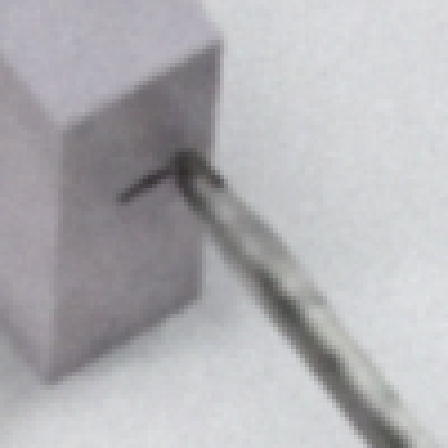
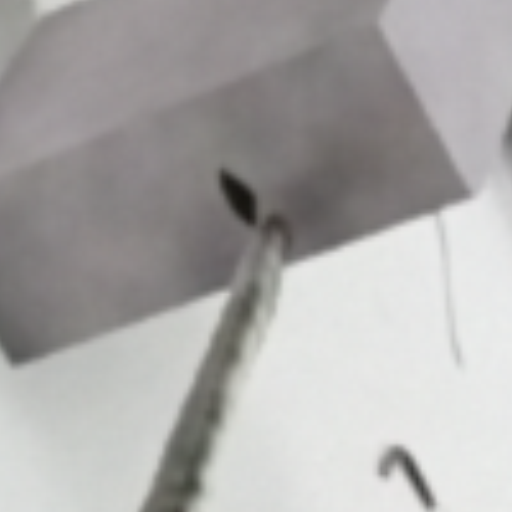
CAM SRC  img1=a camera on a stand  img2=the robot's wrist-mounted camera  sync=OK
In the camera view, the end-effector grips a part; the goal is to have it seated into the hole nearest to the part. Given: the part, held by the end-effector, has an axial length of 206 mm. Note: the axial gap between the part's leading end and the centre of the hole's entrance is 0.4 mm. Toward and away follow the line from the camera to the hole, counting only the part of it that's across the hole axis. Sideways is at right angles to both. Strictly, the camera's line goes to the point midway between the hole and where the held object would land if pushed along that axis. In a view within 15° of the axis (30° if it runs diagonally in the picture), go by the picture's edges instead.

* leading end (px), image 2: [282, 221]
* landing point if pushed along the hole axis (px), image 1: [175, 153]
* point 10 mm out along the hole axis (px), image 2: [210, 257]
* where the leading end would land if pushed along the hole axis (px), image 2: [283, 218]
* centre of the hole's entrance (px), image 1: [145, 183]

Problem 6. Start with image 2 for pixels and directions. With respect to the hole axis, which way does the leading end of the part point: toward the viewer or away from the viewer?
away

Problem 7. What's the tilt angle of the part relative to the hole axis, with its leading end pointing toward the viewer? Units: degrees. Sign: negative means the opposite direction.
-8.6
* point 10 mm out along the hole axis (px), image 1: [208, 262]
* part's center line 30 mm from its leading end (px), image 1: [352, 378]
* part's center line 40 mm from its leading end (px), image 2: [202, 439]

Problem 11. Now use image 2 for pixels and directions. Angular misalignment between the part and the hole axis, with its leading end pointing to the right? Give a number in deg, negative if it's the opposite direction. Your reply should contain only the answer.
-2.3
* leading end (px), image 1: [178, 156]
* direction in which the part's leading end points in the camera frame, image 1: [-0.49, -0.67, 0.56]
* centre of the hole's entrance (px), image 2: [240, 197]
